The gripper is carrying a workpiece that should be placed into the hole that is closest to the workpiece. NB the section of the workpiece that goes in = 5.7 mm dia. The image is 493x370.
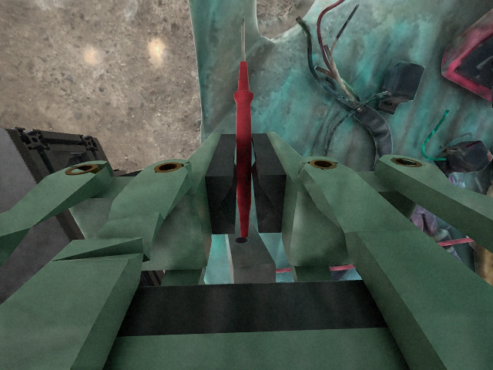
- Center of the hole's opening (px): [241, 240]
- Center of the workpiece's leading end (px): [244, 236]
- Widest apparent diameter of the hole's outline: 13 px
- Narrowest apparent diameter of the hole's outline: 6 px
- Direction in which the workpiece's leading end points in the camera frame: [0.01, 1.00, 0.04]
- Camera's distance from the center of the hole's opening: 10.9 cm
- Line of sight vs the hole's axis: 64 degrees
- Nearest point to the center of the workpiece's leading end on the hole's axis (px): [241, 232]
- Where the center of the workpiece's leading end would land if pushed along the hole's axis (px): [244, 244]

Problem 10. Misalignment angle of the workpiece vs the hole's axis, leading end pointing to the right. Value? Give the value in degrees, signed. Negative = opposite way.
-2

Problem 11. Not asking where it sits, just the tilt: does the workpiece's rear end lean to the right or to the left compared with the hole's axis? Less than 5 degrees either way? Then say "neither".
neither

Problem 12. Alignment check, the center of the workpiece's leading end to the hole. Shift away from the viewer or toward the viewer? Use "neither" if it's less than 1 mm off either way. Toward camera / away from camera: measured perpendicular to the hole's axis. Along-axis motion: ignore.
Away

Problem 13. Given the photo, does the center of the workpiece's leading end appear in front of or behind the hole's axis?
In front

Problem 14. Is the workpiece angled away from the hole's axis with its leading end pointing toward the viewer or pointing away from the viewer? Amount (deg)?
Toward, 7 degrees

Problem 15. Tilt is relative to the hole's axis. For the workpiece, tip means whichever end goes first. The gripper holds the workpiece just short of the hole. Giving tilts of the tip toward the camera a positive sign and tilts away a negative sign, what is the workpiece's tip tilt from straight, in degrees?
+7°
